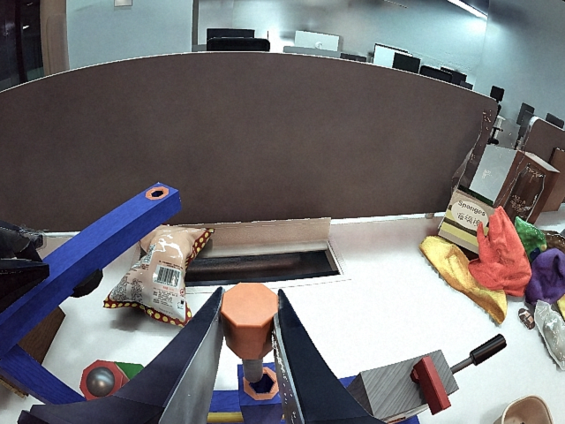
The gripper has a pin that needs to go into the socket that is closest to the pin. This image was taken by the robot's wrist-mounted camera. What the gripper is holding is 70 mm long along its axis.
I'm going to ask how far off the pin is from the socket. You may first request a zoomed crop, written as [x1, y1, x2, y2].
[210, 324, 310, 424]
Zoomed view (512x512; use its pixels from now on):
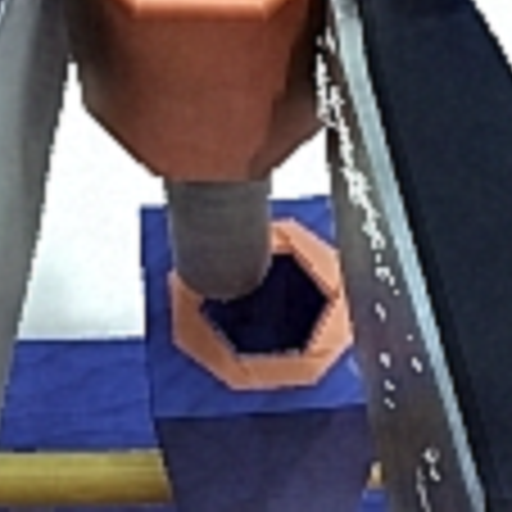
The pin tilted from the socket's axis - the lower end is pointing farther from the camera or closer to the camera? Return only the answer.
closer
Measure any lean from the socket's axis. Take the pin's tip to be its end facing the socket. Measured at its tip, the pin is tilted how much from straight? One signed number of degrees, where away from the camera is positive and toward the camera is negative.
-2°
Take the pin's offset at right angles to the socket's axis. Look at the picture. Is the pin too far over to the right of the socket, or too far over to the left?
left
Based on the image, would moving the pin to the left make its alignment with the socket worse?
Yes
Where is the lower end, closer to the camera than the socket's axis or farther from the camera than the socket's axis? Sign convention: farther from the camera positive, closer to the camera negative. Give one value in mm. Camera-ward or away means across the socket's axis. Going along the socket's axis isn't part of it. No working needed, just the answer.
2.0
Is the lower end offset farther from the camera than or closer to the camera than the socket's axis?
farther
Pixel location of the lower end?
[222, 274]
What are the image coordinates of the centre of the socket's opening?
[265, 303]
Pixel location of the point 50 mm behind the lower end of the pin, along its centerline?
[209, 40]
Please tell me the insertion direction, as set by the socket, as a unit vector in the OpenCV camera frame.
[-0.07, 0.81, 0.58]
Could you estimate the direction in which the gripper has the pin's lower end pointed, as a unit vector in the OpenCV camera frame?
[-0.06, 0.83, 0.55]
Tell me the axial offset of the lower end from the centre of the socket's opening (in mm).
4.0 mm
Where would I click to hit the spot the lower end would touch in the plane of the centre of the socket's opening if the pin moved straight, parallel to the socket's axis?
[223, 286]
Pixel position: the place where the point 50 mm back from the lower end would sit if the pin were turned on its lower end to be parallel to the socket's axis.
[215, 60]
